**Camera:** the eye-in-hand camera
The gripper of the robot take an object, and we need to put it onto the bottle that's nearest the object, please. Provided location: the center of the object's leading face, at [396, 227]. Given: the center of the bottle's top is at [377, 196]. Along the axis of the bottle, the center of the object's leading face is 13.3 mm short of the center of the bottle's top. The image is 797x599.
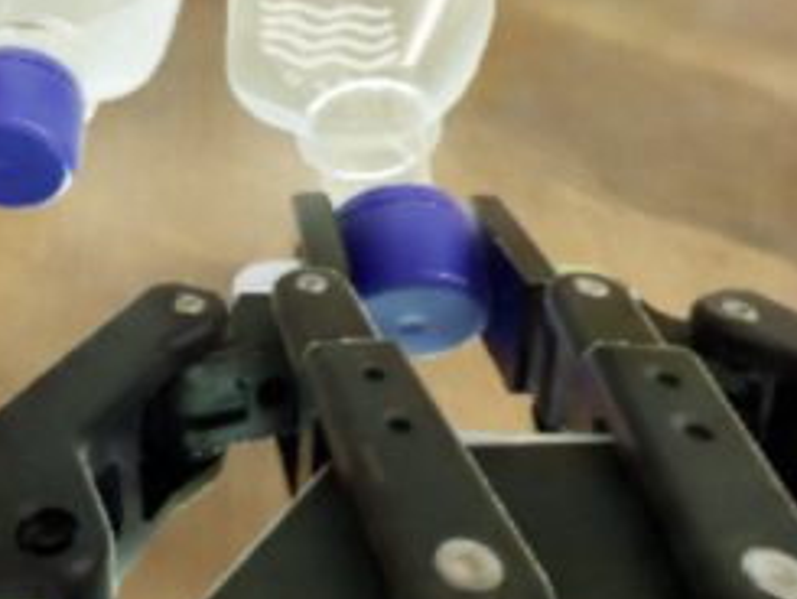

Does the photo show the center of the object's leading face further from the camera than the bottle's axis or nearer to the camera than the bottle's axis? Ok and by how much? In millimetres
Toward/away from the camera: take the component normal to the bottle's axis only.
nearer, 6.7 mm
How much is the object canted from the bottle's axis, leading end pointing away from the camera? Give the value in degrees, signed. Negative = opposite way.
1
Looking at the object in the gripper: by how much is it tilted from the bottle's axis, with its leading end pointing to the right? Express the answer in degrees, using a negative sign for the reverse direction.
0
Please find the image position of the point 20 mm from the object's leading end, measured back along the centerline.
[410, 315]
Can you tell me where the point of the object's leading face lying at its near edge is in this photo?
[389, 181]
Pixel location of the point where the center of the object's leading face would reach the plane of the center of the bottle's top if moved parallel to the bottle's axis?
[388, 175]
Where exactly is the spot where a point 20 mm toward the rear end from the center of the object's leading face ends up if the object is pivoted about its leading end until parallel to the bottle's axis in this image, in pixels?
[410, 317]
